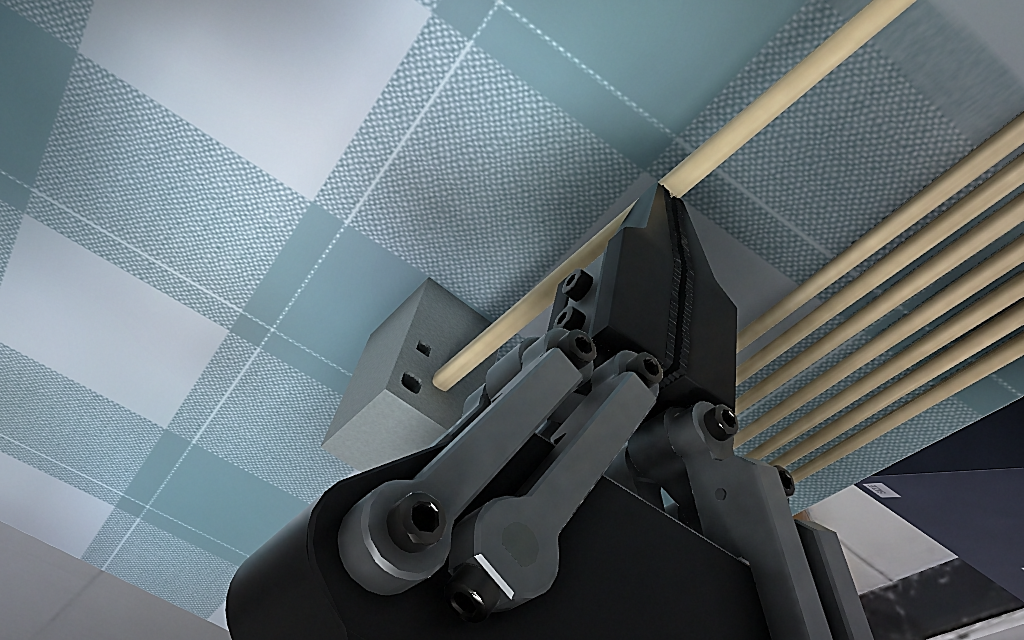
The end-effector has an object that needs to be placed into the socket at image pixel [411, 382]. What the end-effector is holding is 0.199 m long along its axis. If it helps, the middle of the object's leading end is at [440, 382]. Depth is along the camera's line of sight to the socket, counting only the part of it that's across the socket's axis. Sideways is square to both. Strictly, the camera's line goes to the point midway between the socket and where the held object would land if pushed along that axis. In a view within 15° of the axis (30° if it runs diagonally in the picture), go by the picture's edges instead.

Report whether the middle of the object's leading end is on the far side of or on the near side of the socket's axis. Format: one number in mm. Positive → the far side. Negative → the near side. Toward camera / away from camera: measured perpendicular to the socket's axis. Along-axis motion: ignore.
+8.1
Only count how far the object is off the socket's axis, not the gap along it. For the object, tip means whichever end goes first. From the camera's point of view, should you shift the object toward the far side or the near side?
The near side
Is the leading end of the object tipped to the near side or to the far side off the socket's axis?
far side
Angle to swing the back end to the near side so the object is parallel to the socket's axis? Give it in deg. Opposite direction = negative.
-7
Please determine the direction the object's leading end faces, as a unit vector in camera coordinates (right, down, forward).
[-0.57, 0.48, 0.66]
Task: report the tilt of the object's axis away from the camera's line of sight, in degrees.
42°
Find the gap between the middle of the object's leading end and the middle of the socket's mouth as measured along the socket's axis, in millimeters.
1.4 mm
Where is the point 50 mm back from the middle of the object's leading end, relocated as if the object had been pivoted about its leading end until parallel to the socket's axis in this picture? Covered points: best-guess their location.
[549, 289]
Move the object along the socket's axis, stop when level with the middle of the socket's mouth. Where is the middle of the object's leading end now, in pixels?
[437, 384]
